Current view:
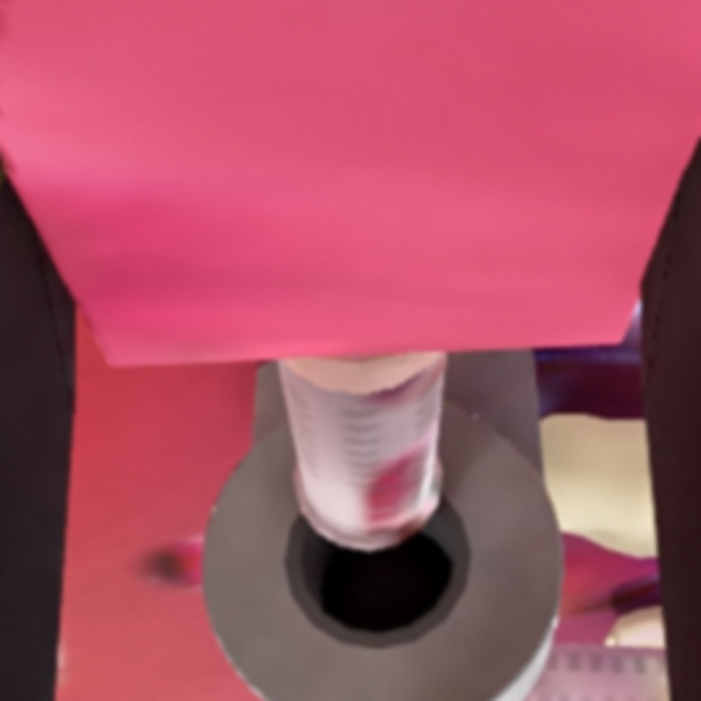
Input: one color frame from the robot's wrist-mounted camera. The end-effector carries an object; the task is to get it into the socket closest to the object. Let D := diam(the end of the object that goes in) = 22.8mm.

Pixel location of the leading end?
[367, 482]
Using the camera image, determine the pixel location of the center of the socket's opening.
[376, 556]
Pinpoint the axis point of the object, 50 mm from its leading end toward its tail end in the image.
[360, 341]
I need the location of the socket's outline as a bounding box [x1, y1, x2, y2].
[301, 485, 453, 631]
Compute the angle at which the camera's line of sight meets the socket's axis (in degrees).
16 deg
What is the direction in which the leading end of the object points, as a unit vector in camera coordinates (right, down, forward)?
[0.13, 0.34, 0.93]
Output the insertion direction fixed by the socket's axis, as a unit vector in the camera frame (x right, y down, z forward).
[0.22, 0.33, 0.92]
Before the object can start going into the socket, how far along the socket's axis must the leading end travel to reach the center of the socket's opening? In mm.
2 mm
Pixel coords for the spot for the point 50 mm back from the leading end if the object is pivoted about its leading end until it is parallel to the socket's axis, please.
[322, 346]
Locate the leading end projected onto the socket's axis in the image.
[374, 553]
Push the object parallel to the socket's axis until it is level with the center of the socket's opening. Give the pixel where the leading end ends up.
[369, 486]
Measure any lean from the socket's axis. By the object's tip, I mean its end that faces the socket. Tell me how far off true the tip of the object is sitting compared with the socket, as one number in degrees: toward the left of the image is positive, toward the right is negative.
5°
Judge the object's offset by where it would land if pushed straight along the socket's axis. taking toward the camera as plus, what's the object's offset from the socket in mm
-12 mm
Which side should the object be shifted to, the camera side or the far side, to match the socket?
The camera side, 12 mm.
